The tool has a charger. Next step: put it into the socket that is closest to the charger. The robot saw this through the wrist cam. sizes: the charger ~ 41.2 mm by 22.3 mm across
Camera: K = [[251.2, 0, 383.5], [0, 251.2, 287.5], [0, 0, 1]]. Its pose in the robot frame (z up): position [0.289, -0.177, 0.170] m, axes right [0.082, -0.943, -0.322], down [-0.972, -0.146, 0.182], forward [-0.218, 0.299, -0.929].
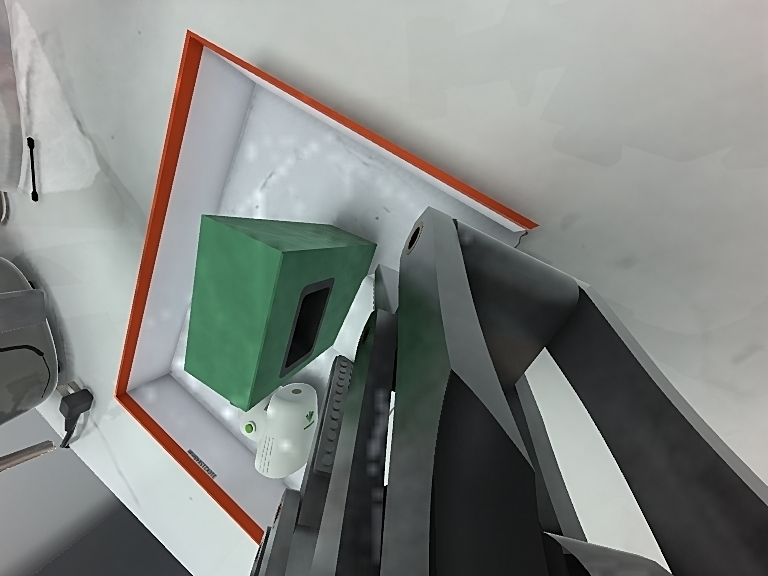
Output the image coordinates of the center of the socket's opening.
[308, 326]
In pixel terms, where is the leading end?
[357, 308]
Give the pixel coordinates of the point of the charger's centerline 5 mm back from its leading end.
[365, 313]
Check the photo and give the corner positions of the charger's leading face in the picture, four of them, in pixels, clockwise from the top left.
[364, 275], [382, 270], [351, 334], [330, 349]
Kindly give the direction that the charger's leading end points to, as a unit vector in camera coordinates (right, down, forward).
[-0.84, -0.49, 0.22]
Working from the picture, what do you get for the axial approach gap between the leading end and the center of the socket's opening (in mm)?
19.8
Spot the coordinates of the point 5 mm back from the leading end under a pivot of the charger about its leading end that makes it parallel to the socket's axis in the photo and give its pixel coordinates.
[365, 312]
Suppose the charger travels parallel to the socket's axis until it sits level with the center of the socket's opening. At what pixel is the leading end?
[324, 292]
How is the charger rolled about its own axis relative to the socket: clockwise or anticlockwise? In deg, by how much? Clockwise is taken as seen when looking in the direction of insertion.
1° clockwise
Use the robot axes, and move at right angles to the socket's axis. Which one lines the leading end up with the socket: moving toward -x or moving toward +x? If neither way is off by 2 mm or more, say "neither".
-x
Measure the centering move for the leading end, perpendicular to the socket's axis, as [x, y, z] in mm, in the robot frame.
[-17.8, 5.0, 6.1]
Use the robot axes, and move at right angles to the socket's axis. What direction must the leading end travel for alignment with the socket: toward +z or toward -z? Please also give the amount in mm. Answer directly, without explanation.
6.1 mm +z
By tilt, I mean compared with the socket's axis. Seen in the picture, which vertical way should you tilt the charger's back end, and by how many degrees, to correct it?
Up, 6°
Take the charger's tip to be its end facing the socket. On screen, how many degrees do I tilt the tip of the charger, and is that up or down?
6°, down
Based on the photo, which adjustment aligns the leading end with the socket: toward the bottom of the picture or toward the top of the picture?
Down
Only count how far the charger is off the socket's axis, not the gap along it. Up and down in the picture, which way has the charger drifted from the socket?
Up
